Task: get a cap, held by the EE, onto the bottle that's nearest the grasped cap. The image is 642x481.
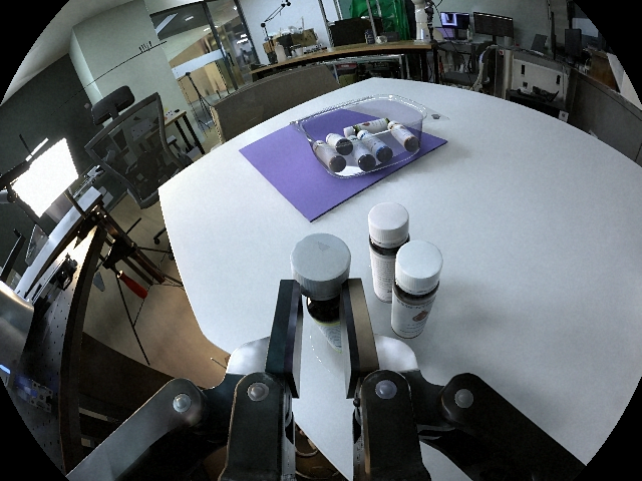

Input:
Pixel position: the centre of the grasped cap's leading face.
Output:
[320, 276]

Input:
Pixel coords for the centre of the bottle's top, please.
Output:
[325, 290]

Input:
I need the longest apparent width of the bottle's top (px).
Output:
35 px

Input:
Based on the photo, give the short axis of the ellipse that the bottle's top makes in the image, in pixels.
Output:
30 px

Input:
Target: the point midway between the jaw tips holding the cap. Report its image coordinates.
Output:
[321, 297]

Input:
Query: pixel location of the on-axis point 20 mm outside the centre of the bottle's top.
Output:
[313, 265]

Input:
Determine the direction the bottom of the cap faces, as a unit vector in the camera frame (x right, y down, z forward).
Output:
[0.00, 0.65, 0.76]

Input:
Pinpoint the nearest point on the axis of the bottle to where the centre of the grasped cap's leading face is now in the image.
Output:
[316, 270]

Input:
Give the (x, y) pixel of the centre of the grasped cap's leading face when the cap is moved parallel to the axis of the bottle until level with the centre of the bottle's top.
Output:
[329, 296]

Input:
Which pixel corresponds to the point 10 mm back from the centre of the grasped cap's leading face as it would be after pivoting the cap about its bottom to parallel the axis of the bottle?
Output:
[314, 260]

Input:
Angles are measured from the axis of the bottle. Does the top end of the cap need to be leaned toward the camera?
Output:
No

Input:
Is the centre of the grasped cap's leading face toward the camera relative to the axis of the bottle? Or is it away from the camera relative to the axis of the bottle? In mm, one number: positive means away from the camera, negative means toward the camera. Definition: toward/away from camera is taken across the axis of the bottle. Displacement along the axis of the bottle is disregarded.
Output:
-4

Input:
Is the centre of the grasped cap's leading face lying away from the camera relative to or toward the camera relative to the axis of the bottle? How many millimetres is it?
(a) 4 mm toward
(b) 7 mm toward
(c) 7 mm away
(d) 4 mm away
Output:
a

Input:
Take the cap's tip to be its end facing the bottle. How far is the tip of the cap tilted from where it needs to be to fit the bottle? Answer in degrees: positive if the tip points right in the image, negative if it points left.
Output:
-12°

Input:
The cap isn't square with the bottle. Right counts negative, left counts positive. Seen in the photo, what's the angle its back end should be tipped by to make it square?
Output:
12°
